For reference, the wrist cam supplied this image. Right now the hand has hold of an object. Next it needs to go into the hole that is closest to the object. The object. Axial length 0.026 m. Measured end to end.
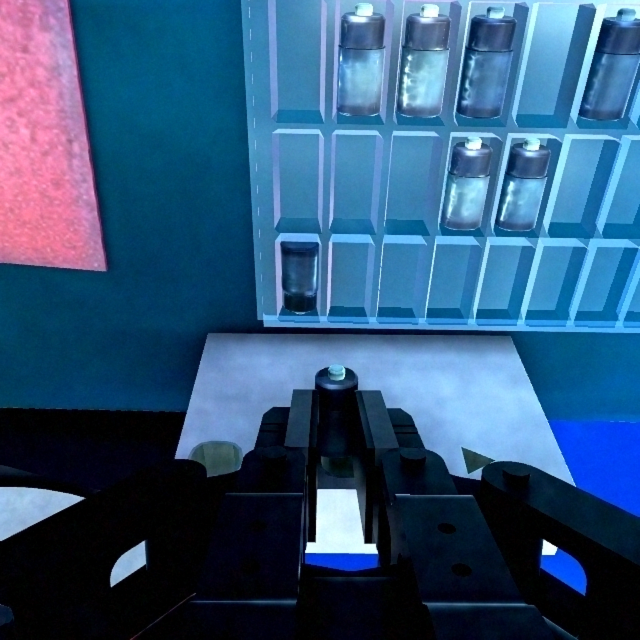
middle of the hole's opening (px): (345, 459)
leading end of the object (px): (334, 446)
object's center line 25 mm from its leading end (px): (336, 372)
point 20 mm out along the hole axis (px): (347, 406)
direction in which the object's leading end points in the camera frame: [-0.01, 0.87, 0.49]
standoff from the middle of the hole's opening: 3.1 mm
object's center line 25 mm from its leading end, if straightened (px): (337, 378)
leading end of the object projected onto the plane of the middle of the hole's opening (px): (334, 454)
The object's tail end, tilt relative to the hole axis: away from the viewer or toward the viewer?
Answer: away
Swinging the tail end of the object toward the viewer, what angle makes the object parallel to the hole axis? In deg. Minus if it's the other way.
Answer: 5.8
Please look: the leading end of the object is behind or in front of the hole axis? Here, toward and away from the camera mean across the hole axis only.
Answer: behind
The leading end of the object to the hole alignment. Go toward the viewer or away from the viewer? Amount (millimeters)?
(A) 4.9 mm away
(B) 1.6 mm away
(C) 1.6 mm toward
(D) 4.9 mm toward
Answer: C
